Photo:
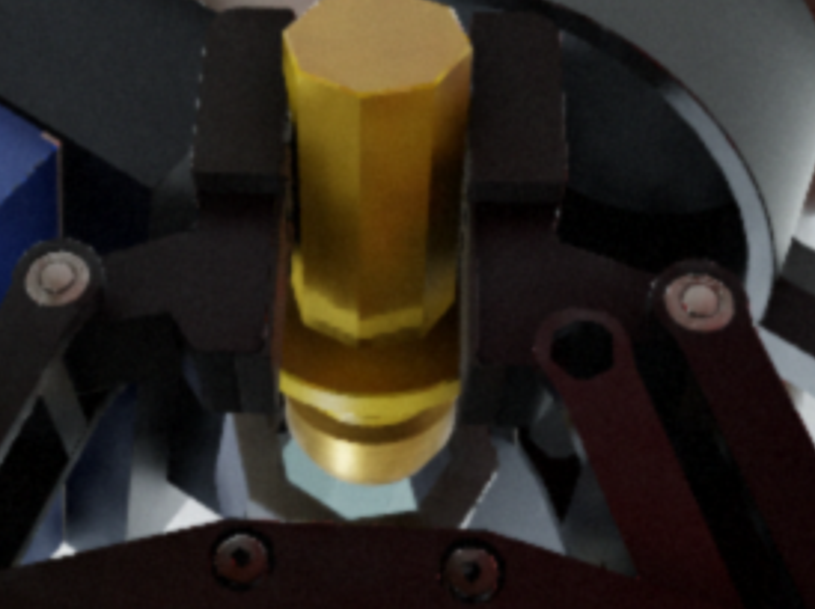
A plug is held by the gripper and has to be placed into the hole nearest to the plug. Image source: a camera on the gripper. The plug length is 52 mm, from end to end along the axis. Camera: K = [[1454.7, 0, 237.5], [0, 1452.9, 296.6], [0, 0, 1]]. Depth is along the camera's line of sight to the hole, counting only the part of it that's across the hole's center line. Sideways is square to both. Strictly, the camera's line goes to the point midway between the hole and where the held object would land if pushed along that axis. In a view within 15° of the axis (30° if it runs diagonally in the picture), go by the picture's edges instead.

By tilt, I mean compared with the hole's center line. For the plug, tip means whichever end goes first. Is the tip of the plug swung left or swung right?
It's swung right.

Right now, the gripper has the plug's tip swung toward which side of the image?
Right

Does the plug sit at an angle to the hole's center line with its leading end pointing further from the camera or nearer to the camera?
nearer

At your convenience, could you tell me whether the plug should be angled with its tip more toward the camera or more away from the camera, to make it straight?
Away

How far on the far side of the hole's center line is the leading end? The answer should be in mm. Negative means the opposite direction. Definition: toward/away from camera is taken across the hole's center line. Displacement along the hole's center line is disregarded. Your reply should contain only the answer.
-2.0

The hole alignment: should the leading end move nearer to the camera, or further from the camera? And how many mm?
further, 2.0 mm

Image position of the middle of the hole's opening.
(364, 432)

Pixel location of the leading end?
(369, 433)

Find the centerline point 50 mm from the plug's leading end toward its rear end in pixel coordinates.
(375, 57)

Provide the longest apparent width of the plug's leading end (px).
146 px

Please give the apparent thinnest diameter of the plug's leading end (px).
111 px

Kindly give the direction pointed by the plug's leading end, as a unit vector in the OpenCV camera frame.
[0.05, 0.71, 0.70]

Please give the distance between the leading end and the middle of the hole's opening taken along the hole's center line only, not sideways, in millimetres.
3.6 mm

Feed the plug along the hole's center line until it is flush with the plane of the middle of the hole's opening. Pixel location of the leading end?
(364, 448)
